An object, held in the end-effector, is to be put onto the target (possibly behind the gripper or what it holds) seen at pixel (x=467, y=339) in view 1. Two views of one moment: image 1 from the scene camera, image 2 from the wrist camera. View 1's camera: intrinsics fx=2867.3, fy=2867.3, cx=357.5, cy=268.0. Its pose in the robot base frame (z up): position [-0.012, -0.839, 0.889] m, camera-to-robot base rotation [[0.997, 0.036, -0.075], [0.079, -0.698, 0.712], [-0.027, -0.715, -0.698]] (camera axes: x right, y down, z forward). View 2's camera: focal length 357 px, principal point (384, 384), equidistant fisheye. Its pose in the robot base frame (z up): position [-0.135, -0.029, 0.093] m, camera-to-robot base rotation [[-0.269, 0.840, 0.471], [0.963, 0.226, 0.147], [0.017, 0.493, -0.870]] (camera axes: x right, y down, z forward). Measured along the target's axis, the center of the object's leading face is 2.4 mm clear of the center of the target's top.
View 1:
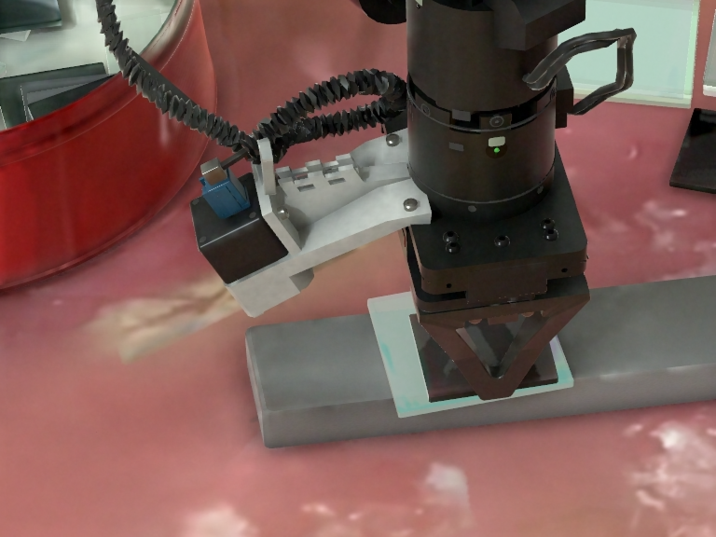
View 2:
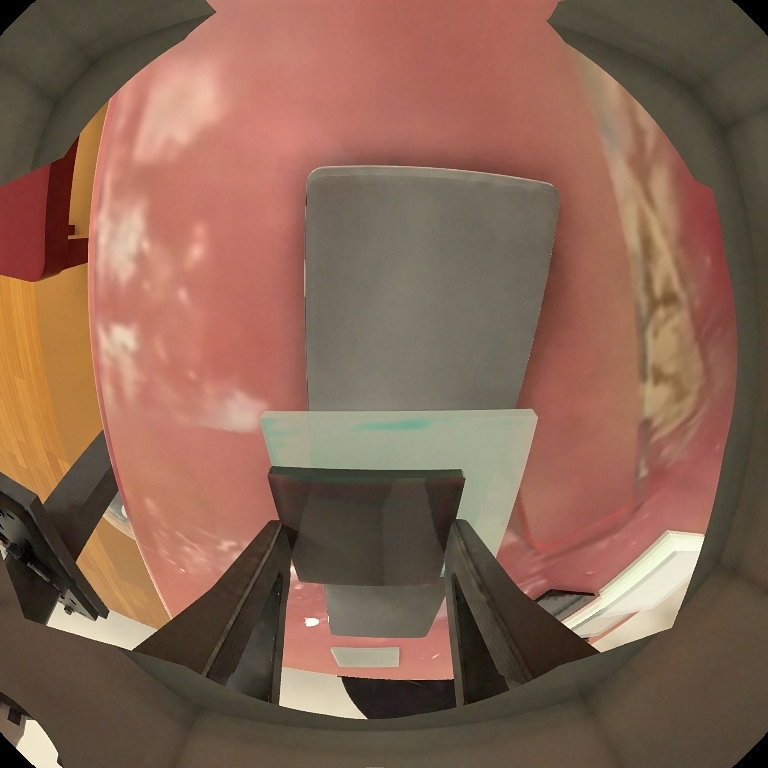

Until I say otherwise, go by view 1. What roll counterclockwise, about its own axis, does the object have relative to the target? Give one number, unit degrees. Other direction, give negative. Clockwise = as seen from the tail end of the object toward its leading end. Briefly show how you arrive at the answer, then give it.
Across its leading end, its midline runs from (418, 360) to (549, 341)
Matched to the target, that would run from (419, 362) to (549, 339)
So it's rolled about 2° clockwise
=> -2

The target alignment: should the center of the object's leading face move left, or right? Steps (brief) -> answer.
Leading end at (484, 351), target at (467, 339)
Gap along the axis ≈ 2.4 mm
Pushed straight on, it lands at (484, 355)
Its miss has a component of 17.2 px right
Scale that way ≈ 2.39 px/mm
Offset = 17.2 / 2.39 = 7.2 mm
=> left

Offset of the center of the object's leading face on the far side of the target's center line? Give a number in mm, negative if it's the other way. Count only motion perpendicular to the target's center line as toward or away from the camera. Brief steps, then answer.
View 1: leading end at (484, 351), target at (467, 339)
View 2: leading end at (367, 535), target at (401, 518)
Let g be the gap along the axis, d the offset away from view 1's camera, and s the offset to the right in view 1
s ≈ 7.2 mm
In view 1 it looks -4.7 mm out along the axis: 0.7 g + 0.72 d = -4.7
In view 2 it looks -10.6 mm across the axis (right is positive): 0.96 d - 0.3 s = -10.6
Solving: g = 2.3 mm, d = -8.8 mm
=> -8.8
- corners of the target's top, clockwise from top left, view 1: (362, 298), (532, 269), (575, 382), (398, 413)
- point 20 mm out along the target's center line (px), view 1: (467, 306)
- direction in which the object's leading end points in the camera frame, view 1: [0.03, 0.72, 0.69]
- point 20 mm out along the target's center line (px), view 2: (405, 577)
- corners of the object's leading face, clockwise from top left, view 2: (269, 465), (464, 467), (436, 578), (299, 577)
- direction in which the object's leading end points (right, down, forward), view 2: [-0.03, -0.49, 0.87]
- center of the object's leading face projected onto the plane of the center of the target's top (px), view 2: (367, 529)

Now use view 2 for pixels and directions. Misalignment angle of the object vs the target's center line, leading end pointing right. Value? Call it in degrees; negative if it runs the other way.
0

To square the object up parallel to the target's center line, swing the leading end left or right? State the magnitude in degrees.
0 deg
